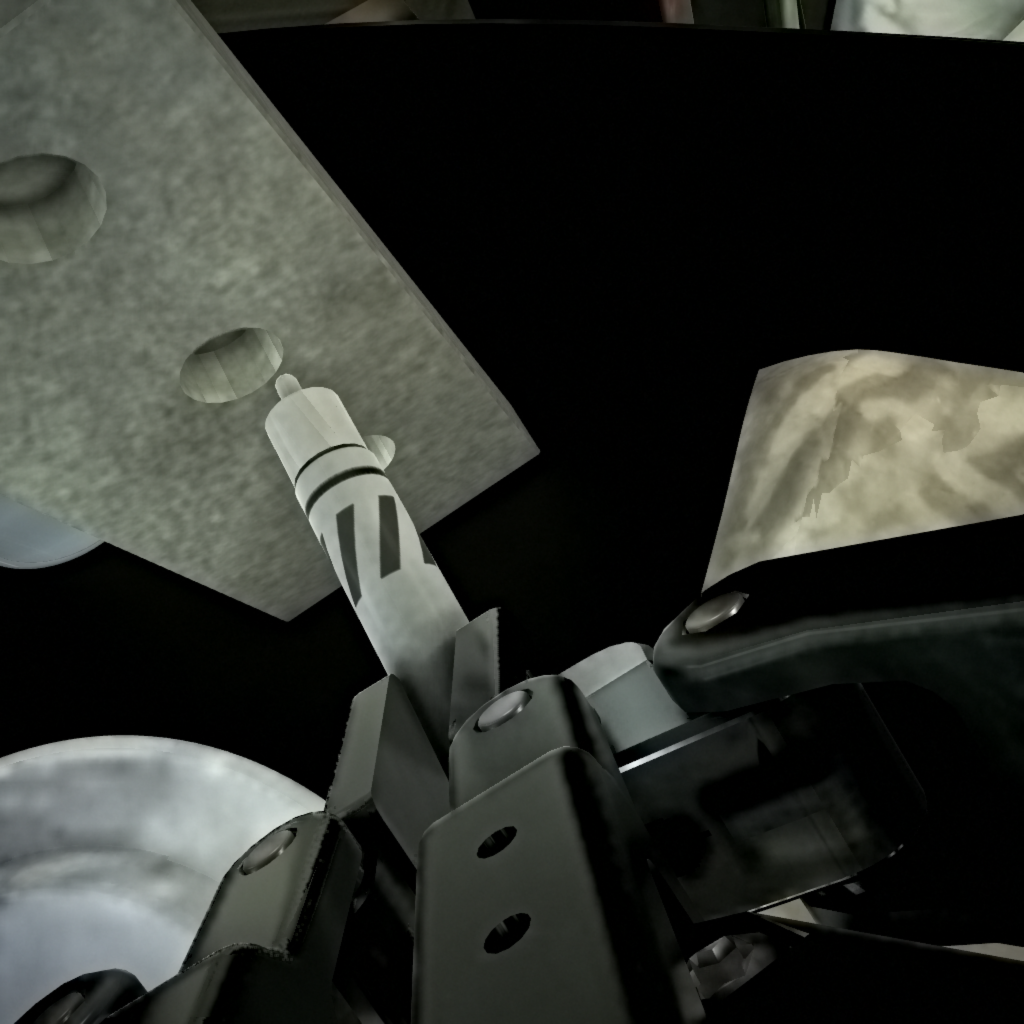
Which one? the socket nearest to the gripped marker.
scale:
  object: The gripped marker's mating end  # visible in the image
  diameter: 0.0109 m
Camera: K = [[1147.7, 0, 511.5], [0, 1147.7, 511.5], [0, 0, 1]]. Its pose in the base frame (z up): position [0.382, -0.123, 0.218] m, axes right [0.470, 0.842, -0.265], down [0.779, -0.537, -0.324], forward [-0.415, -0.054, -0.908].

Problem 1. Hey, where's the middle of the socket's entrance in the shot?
(232, 366)
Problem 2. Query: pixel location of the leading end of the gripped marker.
(282, 377)
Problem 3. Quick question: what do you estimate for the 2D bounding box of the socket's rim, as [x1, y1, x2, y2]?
[179, 327, 282, 402]
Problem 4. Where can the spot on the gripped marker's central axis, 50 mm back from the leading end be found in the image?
(440, 669)
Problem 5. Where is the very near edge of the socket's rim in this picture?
(215, 335)
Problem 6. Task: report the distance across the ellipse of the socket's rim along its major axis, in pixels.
109 px
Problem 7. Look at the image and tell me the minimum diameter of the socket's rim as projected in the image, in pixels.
66 px
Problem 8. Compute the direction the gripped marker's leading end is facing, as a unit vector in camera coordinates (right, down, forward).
[-0.47, -0.76, 0.44]
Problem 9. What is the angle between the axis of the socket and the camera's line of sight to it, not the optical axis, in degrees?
52.7°
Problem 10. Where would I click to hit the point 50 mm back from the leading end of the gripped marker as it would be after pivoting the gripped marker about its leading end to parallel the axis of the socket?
(440, 674)
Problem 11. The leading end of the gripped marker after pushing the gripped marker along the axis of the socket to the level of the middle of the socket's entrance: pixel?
(258, 330)
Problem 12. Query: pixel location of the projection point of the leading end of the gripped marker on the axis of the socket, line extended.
(256, 412)
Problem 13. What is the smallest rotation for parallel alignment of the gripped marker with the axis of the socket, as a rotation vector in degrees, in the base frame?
[0, 2, -1]
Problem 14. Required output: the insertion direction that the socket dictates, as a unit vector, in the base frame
[-1.00, 0.00, 0.00]
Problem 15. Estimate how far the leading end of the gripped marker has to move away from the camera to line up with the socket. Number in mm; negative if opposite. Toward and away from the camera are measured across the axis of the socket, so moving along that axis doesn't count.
5
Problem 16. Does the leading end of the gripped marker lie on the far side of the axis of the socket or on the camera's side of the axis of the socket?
camera's side
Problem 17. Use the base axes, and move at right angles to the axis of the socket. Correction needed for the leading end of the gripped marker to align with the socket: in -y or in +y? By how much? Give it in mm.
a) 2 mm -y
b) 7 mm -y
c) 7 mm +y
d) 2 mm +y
b
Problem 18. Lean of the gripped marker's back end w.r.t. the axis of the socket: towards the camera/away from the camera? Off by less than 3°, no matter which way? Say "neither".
neither
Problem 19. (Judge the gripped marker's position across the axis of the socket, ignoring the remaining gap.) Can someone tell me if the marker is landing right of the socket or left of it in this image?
It's landing right of it.
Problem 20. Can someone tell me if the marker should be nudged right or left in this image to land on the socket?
It should be nudged left.
